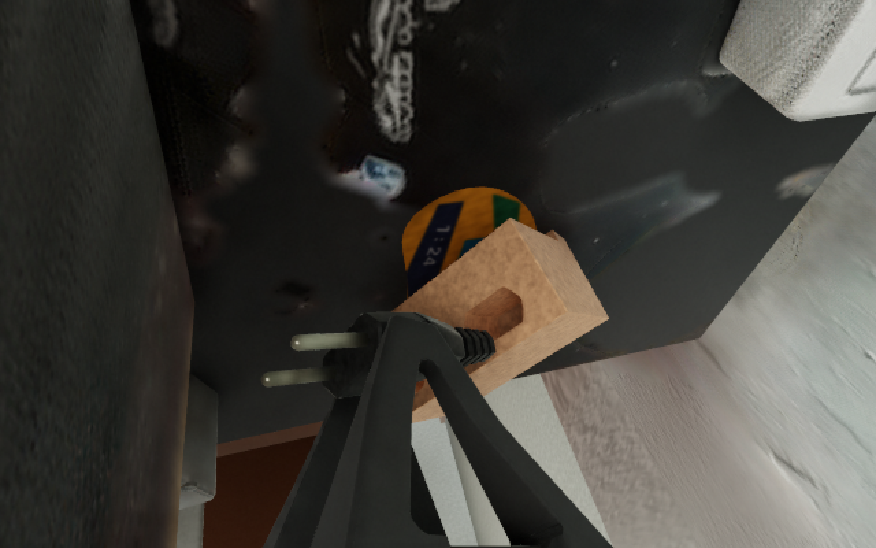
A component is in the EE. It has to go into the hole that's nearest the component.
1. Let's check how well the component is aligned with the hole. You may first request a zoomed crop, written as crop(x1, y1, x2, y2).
crop(280, 170, 570, 460)
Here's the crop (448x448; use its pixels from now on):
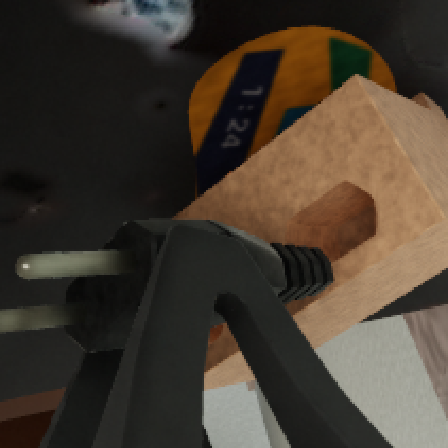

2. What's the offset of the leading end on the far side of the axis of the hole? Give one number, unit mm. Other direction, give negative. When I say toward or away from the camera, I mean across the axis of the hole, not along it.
+2.1

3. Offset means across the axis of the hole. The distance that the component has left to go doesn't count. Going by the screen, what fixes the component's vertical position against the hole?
Bring it higher

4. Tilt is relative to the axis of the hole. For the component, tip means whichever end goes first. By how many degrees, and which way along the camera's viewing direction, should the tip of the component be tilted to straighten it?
12° away from the camera

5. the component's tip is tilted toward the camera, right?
yes

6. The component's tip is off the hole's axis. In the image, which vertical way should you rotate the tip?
Down

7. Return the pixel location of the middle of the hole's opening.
(329, 227)

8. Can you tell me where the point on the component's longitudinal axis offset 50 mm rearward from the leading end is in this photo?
(143, 285)

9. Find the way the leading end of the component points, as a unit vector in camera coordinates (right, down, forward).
[0.72, 0.05, 0.69]

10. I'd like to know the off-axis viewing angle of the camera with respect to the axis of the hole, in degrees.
28°

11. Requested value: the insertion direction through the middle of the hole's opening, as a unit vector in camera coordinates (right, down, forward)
[0.56, 0.12, 0.82]

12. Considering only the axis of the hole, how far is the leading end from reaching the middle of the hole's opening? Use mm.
1.6 mm

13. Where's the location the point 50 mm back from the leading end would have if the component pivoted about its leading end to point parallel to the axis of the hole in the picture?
(184, 271)

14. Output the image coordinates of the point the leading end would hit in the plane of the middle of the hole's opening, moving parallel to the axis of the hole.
(319, 271)
